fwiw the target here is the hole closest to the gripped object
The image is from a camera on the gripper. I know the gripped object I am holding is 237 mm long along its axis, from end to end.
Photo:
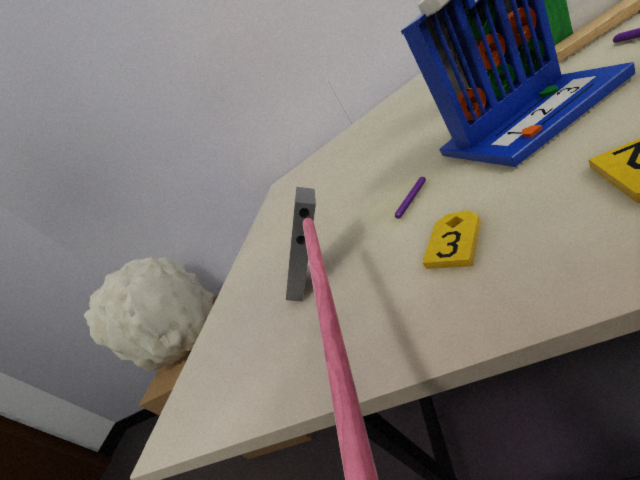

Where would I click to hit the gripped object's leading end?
[307, 219]
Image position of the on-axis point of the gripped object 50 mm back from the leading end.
[313, 248]
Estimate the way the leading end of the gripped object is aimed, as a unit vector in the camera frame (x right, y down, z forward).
[-0.13, -0.48, 0.87]
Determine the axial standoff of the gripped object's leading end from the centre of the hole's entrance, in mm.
14 mm
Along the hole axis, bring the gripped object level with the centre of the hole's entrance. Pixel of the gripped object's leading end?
[307, 212]
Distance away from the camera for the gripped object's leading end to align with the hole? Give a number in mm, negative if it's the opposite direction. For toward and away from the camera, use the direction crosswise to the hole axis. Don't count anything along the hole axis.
0
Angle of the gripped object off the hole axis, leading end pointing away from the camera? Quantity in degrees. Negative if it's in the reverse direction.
0.6
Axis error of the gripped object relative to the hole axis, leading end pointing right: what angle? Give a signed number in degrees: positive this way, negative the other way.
-4.8
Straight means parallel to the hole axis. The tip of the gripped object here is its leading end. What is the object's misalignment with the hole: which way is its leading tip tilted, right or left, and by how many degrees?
Left, 4.8 degrees
